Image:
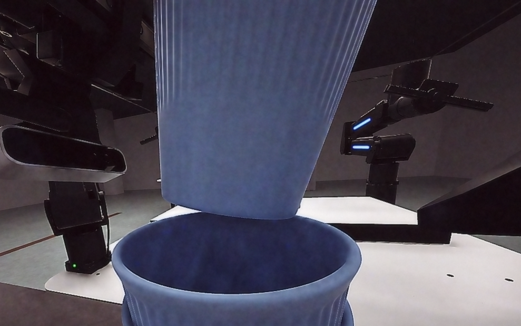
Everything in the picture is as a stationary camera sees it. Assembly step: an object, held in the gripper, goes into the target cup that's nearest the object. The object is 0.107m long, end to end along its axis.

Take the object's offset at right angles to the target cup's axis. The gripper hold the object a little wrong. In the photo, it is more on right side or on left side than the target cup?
Right side
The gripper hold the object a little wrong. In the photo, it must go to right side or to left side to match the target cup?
Left side
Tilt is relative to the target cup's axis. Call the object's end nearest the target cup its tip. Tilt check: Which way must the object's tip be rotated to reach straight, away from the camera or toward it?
The tip must be rotated 2° away from the camera.
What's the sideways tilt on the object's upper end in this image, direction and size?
Right, 11°
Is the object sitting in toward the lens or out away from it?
out
